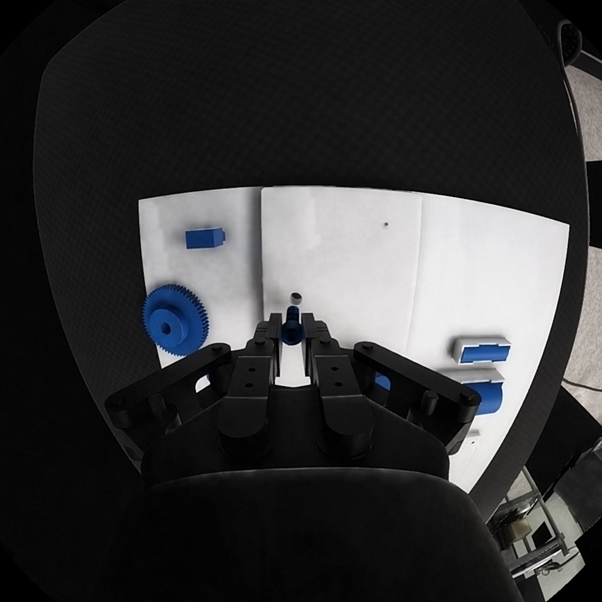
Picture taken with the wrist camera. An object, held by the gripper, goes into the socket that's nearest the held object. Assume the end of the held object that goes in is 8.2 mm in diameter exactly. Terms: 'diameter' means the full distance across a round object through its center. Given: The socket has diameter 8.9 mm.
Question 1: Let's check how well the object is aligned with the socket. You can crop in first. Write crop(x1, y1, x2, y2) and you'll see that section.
crop(230, 260, 330, 360)
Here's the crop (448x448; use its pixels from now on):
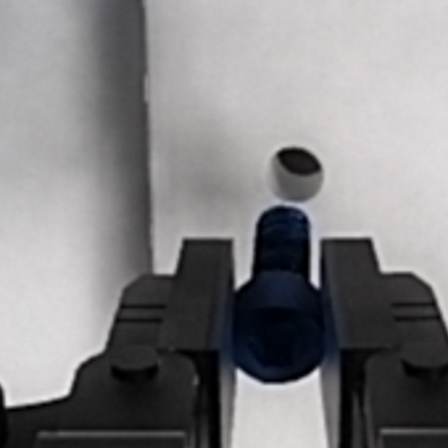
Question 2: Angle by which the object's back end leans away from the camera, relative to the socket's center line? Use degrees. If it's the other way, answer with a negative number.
10
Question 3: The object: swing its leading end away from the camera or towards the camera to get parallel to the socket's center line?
Away
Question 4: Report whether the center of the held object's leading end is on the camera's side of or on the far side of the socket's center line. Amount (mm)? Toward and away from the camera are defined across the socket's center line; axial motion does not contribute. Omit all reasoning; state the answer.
Far side, 4.3 mm
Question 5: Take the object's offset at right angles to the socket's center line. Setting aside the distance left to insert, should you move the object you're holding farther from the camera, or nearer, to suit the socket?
Nearer
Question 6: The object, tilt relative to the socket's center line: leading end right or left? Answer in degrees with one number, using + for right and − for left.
-9
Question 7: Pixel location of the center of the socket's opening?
[293, 175]
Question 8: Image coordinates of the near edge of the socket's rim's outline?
[303, 148]
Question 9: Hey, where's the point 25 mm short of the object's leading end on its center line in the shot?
[277, 331]
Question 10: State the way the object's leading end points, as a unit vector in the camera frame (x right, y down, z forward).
[0.01, -0.50, 0.86]
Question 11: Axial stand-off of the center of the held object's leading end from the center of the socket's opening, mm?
11.0 mm
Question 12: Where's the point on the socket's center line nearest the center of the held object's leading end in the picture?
[284, 198]
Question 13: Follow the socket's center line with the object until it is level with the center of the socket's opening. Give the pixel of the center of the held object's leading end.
[292, 203]
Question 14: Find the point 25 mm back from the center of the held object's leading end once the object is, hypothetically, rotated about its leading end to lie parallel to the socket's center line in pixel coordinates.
[258, 295]
